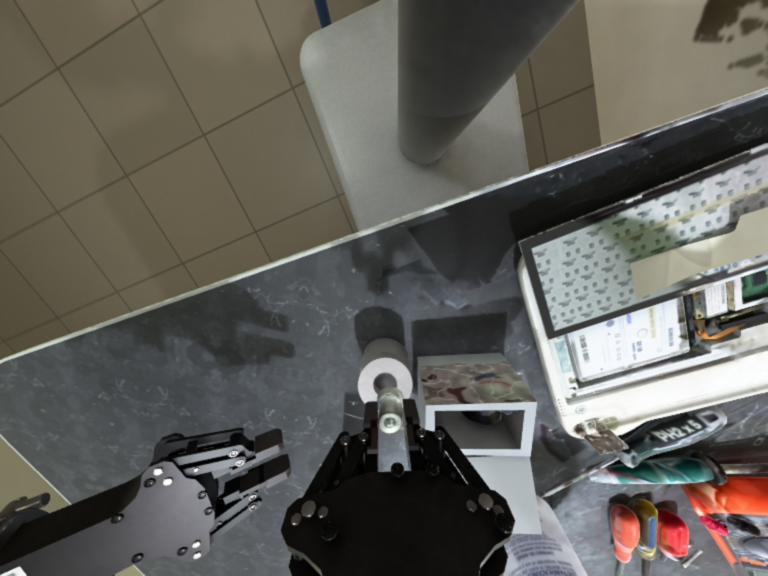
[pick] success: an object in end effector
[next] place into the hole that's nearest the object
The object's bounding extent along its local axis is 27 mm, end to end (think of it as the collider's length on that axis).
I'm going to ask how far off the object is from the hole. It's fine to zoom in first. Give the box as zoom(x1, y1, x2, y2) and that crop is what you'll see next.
zoom(340, 320, 440, 420)
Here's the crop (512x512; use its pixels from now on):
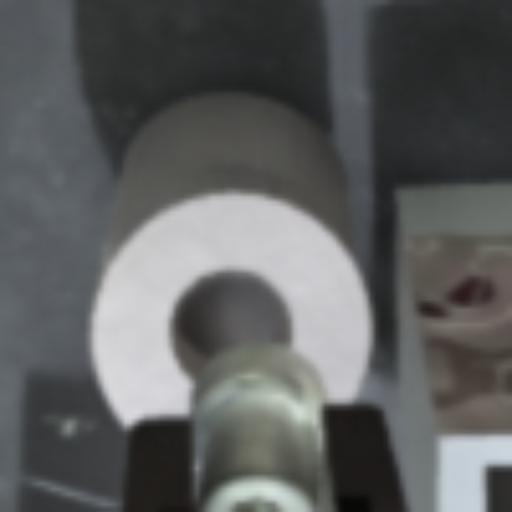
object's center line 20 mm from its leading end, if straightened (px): (269, 467)
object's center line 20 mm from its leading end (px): (269, 501)
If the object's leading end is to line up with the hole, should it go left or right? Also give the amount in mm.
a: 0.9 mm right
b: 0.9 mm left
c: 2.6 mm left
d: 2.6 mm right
c
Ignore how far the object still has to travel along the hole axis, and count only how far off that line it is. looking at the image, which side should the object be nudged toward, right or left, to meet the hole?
left
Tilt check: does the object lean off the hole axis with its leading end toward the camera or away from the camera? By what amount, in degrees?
toward, 13 degrees
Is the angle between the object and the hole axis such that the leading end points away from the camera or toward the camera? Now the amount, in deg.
toward, 13 degrees
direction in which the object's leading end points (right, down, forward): [-0.04, -0.21, 0.98]
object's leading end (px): (259, 402)
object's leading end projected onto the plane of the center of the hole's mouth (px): (244, 314)
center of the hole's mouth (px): (232, 333)
